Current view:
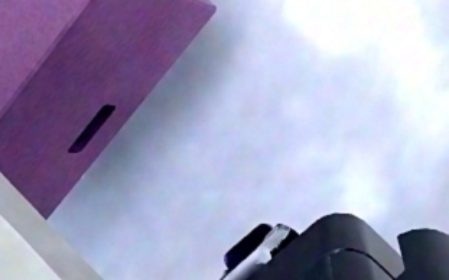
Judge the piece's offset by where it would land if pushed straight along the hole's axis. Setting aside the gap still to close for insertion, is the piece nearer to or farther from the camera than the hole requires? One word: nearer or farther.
nearer

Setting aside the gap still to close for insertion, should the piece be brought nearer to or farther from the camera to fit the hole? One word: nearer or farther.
farther

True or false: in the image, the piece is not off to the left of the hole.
True

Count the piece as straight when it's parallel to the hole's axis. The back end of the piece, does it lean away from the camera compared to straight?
No

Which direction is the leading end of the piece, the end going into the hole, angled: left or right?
right

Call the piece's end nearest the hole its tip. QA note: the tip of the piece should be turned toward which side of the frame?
Left
